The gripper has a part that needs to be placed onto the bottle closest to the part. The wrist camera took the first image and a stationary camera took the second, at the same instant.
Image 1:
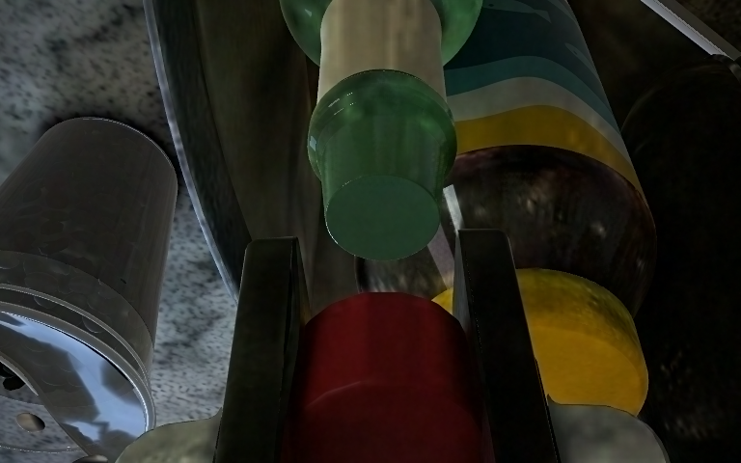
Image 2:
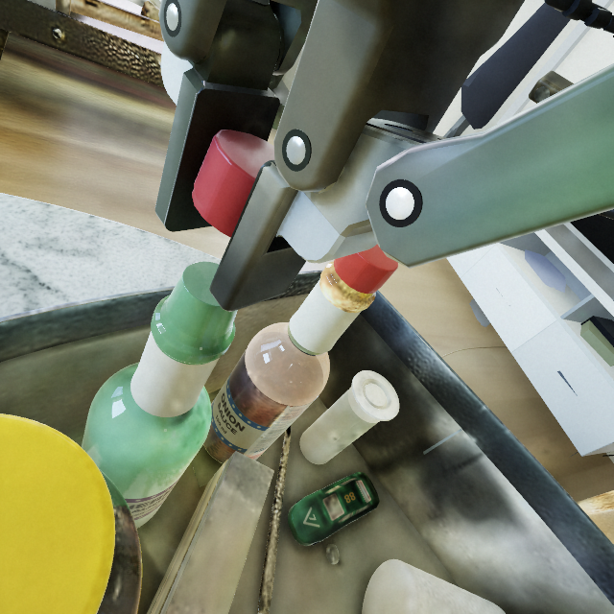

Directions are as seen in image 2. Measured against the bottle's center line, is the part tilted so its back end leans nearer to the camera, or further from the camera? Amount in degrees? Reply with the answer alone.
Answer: 2° further
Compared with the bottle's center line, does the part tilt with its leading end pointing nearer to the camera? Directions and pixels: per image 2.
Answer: yes
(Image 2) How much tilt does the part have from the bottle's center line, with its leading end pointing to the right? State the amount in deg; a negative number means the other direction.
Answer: -4
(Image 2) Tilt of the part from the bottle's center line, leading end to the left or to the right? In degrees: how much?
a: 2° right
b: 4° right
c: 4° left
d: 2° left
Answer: c
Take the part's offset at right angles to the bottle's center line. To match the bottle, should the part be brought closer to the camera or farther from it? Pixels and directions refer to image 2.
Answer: Farther
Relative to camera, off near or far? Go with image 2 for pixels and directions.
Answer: Near
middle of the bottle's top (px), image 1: [382, 219]
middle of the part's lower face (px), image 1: [382, 357]
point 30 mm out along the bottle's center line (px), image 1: [382, 378]
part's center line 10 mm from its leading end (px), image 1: [384, 418]
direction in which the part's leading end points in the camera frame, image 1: [-0.01, -0.61, 0.80]
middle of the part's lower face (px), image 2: [239, 213]
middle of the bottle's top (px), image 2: [214, 283]
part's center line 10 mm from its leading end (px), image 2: [257, 179]
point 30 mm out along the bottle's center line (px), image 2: [252, 196]
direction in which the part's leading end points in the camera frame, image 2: [-0.52, 0.63, 0.57]
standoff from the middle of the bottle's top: 25 mm
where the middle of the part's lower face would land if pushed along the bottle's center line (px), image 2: [208, 284]
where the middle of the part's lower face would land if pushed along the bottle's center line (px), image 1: [383, 229]
